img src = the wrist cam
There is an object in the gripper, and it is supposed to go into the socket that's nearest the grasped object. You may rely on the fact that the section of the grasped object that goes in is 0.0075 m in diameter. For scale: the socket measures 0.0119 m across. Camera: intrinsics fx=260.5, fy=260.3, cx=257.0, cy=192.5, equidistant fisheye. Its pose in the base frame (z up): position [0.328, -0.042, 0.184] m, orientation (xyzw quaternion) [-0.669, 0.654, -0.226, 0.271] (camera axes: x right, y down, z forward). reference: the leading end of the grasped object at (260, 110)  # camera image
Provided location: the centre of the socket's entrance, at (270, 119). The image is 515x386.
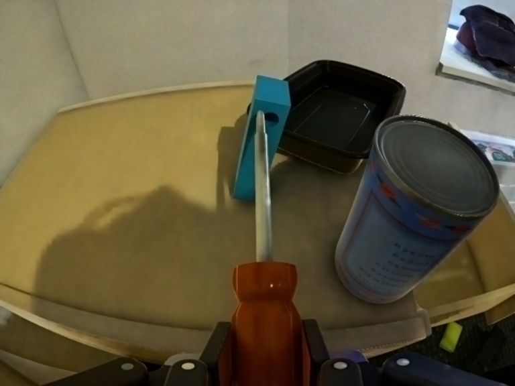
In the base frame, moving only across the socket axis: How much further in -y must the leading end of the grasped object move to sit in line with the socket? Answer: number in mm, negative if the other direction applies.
6.3
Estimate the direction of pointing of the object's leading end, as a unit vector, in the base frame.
[0.98, 0.05, 0.21]
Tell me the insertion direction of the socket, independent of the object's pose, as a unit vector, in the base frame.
[1.00, 0.00, 0.00]
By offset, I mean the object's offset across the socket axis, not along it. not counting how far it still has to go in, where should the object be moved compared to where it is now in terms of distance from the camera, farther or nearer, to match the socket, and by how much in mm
farther, 9.3 mm
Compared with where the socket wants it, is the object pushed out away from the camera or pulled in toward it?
Pulled in
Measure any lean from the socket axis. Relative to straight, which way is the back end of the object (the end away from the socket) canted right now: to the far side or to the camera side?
Far side
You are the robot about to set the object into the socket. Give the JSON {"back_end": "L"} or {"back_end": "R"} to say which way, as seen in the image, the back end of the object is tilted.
{"back_end": "R"}
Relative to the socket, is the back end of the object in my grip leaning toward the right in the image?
Yes
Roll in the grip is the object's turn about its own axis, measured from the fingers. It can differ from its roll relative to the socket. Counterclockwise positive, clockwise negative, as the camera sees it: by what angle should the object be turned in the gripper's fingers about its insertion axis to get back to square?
9°
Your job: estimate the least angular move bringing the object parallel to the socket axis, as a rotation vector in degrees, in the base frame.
[0, 12, -3]
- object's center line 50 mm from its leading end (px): (262, 175)
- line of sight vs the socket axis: 33°
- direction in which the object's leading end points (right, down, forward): [-0.02, -0.87, 0.49]
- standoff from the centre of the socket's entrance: 3.8 mm
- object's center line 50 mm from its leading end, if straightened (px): (256, 162)
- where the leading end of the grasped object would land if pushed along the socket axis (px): (260, 107)
